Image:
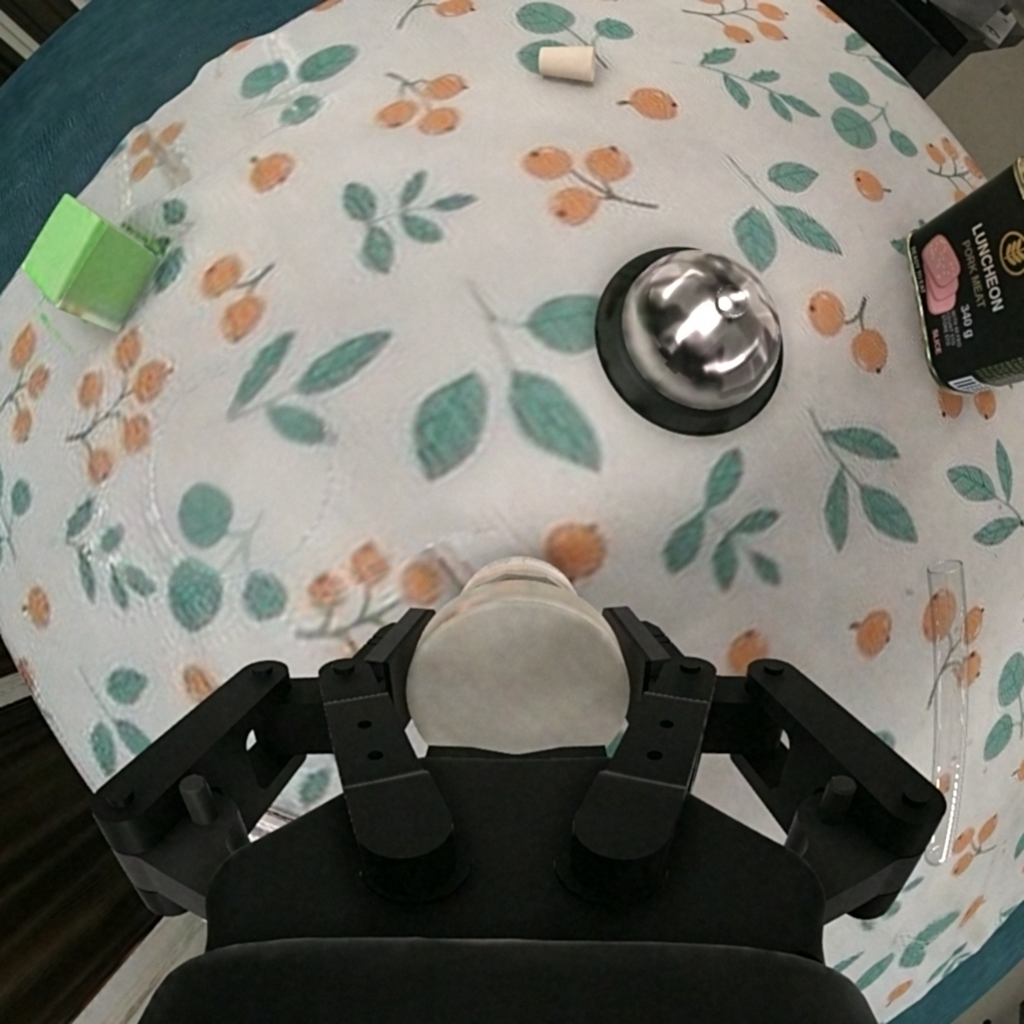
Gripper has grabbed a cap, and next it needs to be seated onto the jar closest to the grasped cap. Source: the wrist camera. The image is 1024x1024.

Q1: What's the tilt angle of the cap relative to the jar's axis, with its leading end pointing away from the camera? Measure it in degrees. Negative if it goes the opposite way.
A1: -11
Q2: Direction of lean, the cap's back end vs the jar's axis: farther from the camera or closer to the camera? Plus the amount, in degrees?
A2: 11° farther
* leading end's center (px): [518, 677]
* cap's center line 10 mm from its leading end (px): [517, 697]
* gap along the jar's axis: 0.0271 m
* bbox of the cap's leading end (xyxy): [414, 579, 622, 758]
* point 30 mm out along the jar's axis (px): [517, 682]
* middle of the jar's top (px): [518, 649]
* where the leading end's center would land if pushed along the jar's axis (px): [518, 649]
